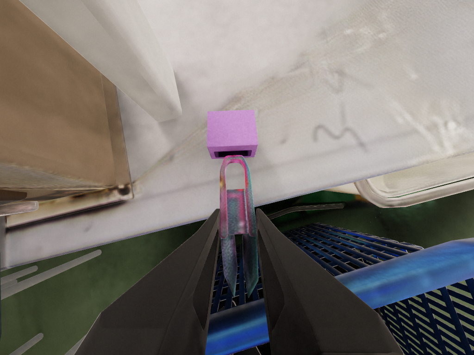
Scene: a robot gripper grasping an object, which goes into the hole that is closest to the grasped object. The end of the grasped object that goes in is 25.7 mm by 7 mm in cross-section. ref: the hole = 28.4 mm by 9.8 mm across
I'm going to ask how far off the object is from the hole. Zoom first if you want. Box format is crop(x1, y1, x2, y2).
crop(150, 130, 310, 290)
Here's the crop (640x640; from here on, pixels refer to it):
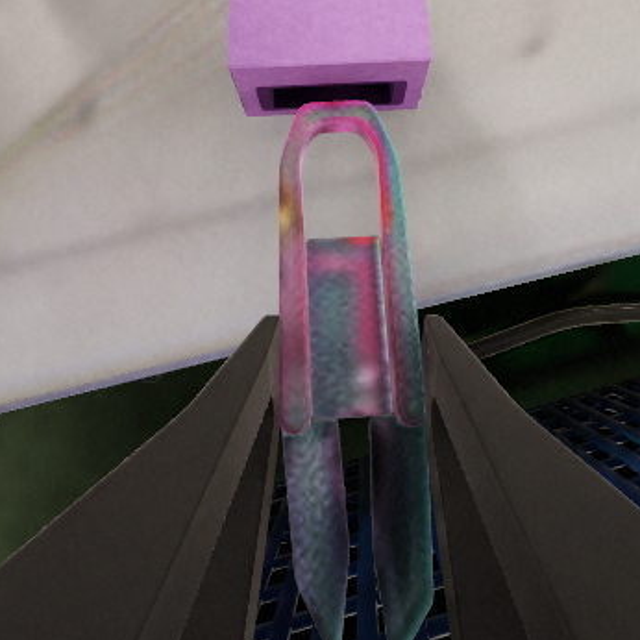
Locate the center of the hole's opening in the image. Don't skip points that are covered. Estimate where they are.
[332, 96]
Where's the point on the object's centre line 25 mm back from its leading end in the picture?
[341, 211]
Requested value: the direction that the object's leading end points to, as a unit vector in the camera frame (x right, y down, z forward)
[-0.06, -0.94, 0.32]
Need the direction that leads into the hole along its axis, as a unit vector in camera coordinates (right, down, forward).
[-0.05, -0.95, 0.32]
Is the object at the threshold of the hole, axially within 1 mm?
No
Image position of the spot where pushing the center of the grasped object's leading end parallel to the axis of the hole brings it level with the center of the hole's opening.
[334, 92]
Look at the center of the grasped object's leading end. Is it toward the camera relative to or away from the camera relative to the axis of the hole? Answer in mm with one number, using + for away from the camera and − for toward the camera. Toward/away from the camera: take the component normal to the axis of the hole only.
-2
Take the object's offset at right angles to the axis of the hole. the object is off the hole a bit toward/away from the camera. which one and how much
toward, 2 mm
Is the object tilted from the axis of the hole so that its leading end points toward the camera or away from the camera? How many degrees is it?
0 deg
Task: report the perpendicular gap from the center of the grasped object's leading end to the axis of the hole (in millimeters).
2 mm
